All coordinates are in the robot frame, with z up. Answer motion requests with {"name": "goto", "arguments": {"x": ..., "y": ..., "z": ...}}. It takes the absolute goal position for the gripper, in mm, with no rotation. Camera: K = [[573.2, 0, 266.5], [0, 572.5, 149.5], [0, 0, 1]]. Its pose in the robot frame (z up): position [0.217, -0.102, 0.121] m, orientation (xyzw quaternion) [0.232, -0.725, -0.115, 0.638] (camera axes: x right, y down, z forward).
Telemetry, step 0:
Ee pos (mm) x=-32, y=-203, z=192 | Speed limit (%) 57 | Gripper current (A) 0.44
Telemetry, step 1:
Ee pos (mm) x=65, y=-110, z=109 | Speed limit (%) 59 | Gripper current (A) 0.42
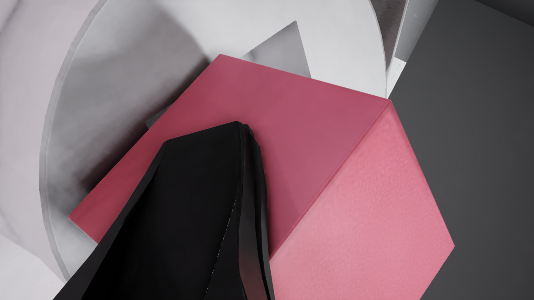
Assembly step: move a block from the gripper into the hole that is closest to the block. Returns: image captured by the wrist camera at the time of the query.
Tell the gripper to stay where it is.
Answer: {"name": "goto", "arguments": {"x": 65, "y": -110, "z": 109}}
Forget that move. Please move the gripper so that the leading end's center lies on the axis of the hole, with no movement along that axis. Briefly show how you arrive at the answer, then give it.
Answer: Now at x=65, y=-110, z=109
Move by x=-13, y=-22, z=9
x: 65 - 13 = 52
y: -110 - 22 = -132
z: 109 + 9 = 118
Answer: {"name": "goto", "arguments": {"x": 52, "y": -132, "z": 118}}
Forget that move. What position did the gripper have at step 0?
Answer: x=-32, y=-203, z=192
